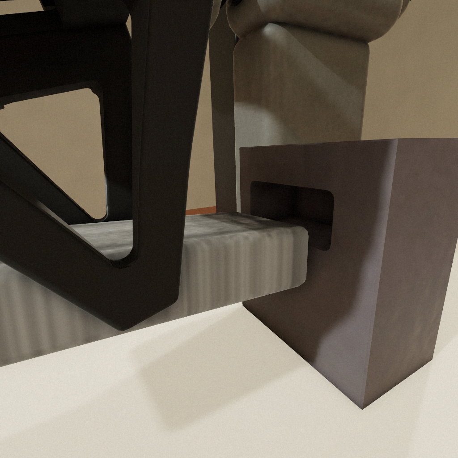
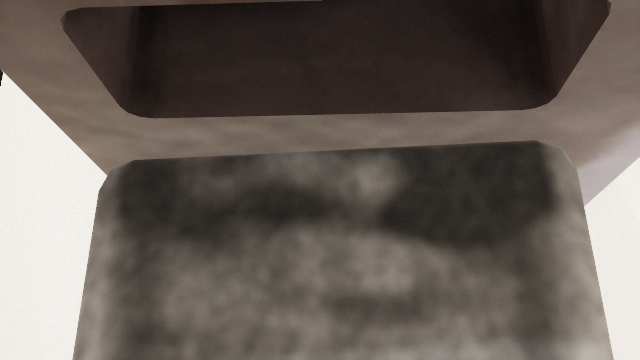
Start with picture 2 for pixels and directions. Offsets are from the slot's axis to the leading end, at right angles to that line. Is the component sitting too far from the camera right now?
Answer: Yes

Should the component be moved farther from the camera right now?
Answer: No

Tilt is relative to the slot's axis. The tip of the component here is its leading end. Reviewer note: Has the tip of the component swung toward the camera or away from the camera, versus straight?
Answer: The tip has swung 3° away from the camera.

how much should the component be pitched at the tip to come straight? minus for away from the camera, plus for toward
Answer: +3°

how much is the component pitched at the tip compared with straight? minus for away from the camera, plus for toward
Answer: -3°

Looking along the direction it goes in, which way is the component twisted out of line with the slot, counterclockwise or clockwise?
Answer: It's twisted 3° counterclockwise out of line.

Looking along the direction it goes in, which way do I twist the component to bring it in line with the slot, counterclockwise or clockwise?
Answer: Twist it 3° clockwise.
